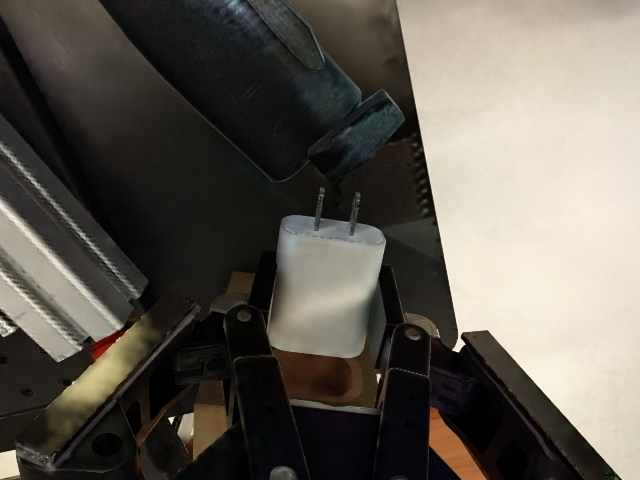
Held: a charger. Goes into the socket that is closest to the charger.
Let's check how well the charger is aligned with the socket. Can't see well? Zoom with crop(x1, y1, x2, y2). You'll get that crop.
crop(170, 120, 520, 470)
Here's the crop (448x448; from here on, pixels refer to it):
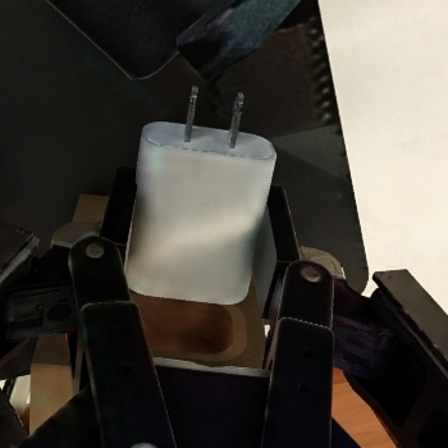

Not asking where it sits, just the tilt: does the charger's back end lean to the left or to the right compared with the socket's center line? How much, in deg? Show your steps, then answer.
Leading end at [185, 280]
50 mm back along its center line: [210, 130]
If it were straight, that would be at [207, 138]
The difference has a component of 2.1 px to the right
At about 3.55 px/mm, that's 2.1 / 3.55 = 0.6 mm
Its back end leans asin(0.6 / 50) = 1° that way, so its leading end points to the left
So: Right, 1°

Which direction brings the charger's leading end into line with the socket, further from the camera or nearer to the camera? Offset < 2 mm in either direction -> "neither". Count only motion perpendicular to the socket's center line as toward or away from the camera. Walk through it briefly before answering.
Leading end at [185, 280], socket at [171, 322]
Gap along the axis ≈ 14.4 mm
Pushed straight in, it lands at [179, 315]
Its miss has a component of 8.4 px further from the camera
Scale that way ≈ 2.15 px/mm
Offset = 8.4 / 2.15 = 3.9 mm
So: Nearer

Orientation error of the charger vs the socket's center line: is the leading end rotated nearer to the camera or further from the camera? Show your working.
If it were straight, the charger would be seen about 51° from end-on
It's seen about 58° from end-on
Its back end leans 58 - 51 = 7° further from the camera, so its leading end points nearer to the camera
So: Nearer
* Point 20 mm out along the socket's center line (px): [178, 272]
